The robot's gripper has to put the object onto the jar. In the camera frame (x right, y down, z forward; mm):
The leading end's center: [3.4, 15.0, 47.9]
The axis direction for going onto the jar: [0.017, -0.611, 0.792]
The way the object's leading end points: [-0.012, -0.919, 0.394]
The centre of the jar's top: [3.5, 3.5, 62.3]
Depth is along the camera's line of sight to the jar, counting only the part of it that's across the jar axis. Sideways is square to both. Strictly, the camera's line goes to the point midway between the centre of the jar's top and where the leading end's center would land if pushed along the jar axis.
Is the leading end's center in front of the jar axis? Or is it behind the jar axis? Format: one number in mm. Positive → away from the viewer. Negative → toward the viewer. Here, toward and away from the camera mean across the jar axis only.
0.3

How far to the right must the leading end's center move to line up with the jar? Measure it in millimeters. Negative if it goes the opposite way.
-0.2

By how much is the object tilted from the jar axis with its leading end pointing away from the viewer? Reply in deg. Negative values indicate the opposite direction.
-29.2
